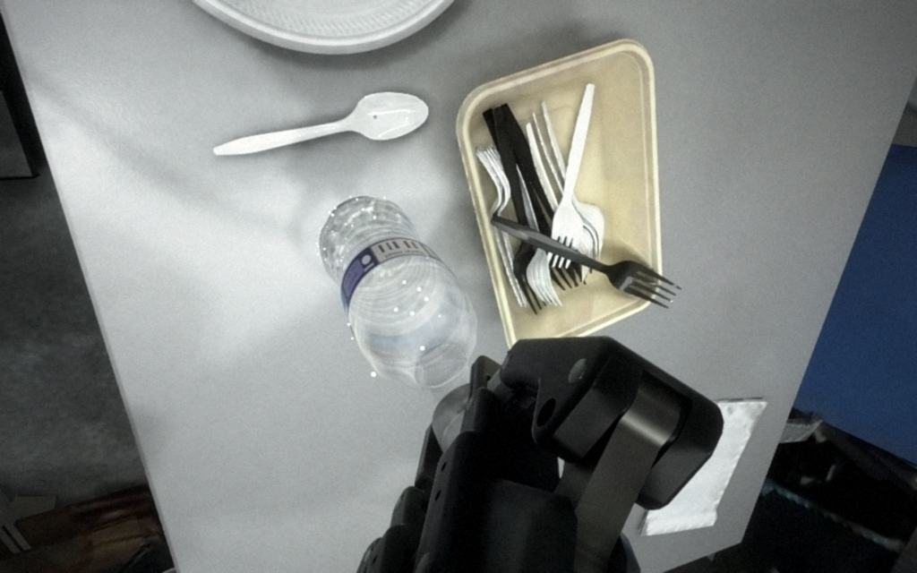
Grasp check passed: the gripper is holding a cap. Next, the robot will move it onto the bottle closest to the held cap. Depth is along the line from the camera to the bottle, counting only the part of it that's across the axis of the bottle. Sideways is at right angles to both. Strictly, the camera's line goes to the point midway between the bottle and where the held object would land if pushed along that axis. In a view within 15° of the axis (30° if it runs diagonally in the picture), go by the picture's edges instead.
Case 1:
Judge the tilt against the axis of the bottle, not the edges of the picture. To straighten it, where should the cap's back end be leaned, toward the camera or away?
It should be leaned toward the camera.
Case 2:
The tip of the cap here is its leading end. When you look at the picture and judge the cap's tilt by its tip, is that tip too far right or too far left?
The tip is too far right.
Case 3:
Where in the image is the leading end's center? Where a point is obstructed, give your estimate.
(468, 411)
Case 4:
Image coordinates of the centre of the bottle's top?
(448, 379)
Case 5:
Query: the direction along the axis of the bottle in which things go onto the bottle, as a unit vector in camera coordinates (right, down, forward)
[-0.34, -0.40, 0.85]
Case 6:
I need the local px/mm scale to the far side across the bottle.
1.9
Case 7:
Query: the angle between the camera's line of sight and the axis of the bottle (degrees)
40
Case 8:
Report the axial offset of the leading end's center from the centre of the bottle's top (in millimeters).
22
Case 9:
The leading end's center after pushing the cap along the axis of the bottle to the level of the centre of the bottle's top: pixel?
(449, 379)
